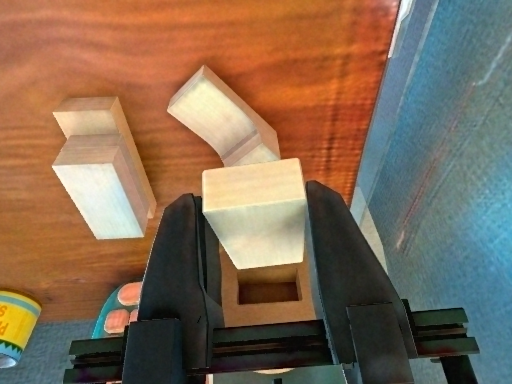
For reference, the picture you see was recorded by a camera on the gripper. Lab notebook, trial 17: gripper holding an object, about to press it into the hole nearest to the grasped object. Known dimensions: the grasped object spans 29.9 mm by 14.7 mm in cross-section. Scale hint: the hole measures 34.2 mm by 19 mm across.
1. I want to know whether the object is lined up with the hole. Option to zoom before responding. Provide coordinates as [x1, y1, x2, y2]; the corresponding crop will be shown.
[120, 60, 400, 340]
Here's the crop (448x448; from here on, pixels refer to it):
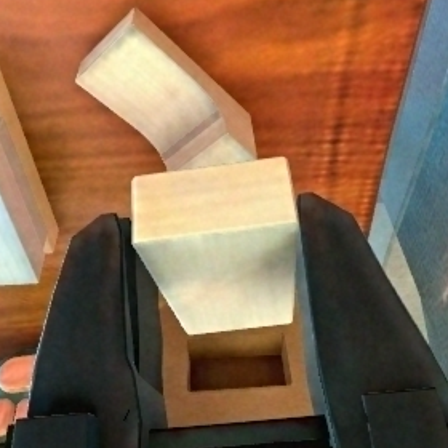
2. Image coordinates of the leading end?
(237, 304)
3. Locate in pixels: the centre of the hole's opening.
(237, 361)
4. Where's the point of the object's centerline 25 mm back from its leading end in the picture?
(229, 272)
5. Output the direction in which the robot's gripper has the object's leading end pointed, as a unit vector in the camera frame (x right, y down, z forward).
[0.11, 0.48, 0.87]
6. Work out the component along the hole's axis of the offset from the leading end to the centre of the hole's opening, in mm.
33.6
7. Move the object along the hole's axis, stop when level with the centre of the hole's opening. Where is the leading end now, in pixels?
(237, 361)
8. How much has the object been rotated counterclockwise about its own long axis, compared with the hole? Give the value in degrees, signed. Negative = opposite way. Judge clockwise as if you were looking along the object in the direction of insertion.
+1
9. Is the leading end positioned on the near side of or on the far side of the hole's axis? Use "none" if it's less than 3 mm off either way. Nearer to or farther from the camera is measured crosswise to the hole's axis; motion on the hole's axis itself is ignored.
none
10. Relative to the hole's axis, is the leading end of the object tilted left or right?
Right
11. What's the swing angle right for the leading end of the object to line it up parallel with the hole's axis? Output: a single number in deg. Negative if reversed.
-4
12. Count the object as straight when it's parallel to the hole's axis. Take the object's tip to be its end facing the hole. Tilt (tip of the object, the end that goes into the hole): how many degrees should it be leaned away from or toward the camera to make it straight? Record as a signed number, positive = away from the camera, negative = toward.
-16°
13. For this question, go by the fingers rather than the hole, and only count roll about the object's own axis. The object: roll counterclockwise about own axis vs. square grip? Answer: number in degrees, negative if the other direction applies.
+1
